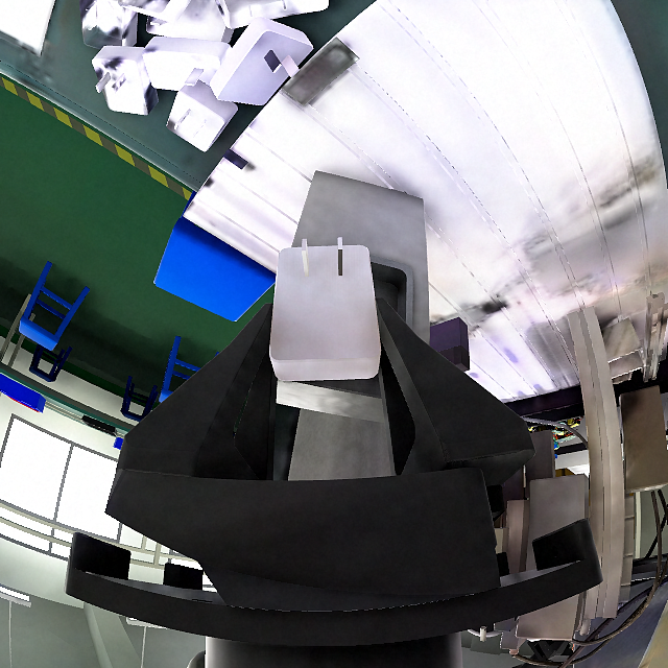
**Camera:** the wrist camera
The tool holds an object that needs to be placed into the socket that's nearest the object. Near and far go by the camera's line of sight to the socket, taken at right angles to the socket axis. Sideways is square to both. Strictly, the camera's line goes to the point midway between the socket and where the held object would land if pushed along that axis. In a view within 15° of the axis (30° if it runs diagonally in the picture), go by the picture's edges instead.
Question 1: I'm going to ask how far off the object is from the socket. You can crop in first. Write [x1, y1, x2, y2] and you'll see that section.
[120, 160, 490, 530]
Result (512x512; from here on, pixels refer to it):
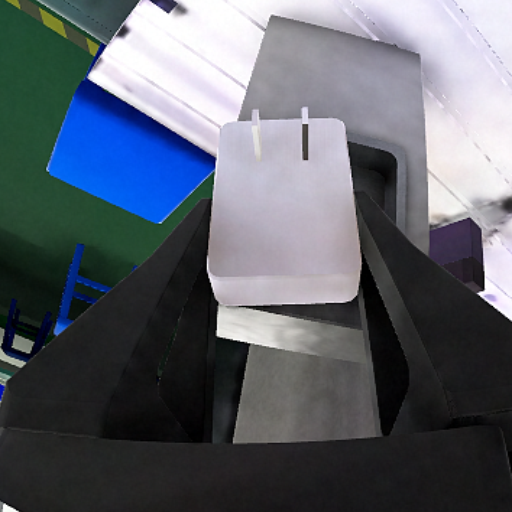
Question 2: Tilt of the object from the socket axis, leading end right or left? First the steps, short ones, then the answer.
Leading end at (284, 218)
20 mm back along its center line: (281, 173)
If it were straight, that would be at (298, 178)
The difference has a component of 17.6 px left
At about 3.97 px/mm, that's 17.6 / 3.97 = 4.4 mm
Its back end leans asin(4.4 / 20) = 13° that way, so its leading end points right
=> Right
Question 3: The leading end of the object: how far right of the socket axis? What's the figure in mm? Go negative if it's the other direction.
-13.0
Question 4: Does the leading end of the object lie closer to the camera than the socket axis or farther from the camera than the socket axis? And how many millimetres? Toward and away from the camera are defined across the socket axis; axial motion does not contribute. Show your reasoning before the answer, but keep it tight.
Leading end at (284, 218), socket at (337, 204)
Gap along the axis ≈ 10.7 mm
Pushed straight in, it lands at (278, 236)
Its miss has a component of 52.4 px closer to the camera
Scale that way ≈ 2.65 px/mm
Offset = 52.4 / 2.65 = 19.8 mm
=> 19.8 mm closer
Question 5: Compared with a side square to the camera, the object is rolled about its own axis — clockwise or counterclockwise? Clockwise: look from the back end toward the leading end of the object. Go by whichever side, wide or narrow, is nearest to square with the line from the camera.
Clockwise
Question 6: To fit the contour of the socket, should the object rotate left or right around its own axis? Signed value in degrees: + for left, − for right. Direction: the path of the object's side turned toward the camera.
9
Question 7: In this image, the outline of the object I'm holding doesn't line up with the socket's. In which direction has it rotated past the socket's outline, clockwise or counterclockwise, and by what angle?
Counterclockwise, 9°.
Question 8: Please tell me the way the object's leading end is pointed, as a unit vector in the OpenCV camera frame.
[0.02, 0.53, 0.85]
